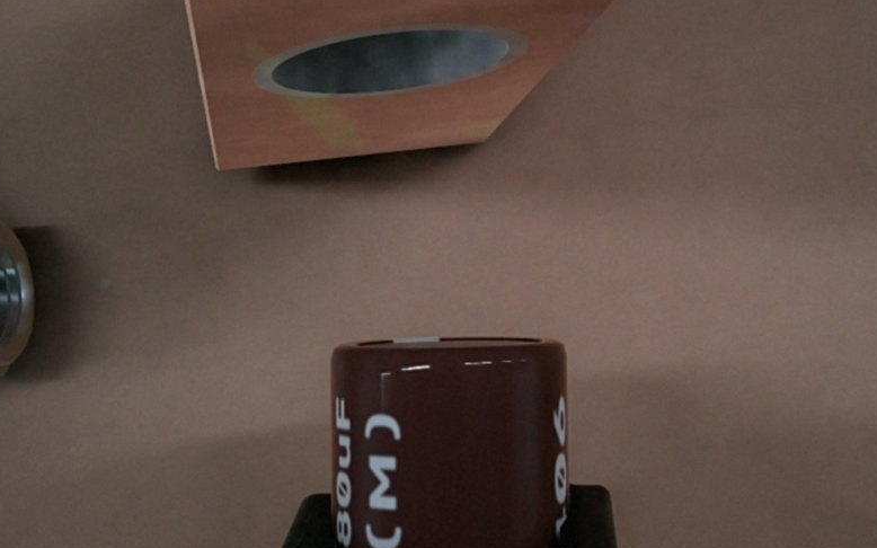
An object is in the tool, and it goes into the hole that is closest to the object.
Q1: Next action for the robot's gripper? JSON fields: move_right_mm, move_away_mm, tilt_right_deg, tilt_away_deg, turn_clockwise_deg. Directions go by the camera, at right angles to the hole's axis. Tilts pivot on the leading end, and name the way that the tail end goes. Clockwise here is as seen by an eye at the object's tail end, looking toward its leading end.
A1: {"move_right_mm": -2.4, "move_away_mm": 0.4, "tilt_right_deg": 7, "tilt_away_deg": -4, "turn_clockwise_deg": 0}
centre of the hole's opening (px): [391, 64]
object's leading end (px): [449, 341]
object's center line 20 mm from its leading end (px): [451, 506]
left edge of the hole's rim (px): [272, 79]
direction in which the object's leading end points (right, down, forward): [-0.02, -1.00, 0.07]
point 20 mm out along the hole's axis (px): [413, 219]
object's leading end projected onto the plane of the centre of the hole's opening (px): [410, 61]
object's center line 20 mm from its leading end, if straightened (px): [472, 505]
